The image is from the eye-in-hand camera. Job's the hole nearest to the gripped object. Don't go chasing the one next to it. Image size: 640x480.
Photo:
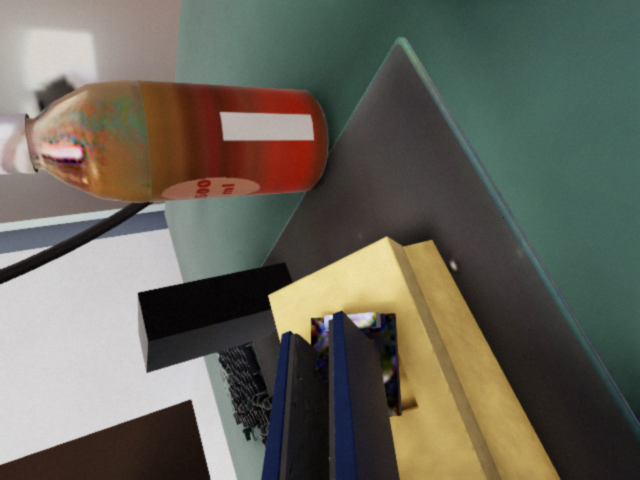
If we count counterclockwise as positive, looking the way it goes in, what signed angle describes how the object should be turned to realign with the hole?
18.1°

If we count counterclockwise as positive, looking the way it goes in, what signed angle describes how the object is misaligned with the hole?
-18.1°

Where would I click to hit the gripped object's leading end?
(354, 362)

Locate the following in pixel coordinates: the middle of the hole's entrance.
(358, 372)

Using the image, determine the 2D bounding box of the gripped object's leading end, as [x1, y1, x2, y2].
[314, 313, 402, 415]

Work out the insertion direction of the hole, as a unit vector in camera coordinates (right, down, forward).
[0.48, 0.21, 0.85]

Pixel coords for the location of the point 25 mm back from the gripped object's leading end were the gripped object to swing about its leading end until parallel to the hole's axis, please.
(325, 366)

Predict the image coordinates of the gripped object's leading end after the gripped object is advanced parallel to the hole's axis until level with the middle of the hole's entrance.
(358, 362)

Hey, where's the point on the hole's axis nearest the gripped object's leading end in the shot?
(354, 373)
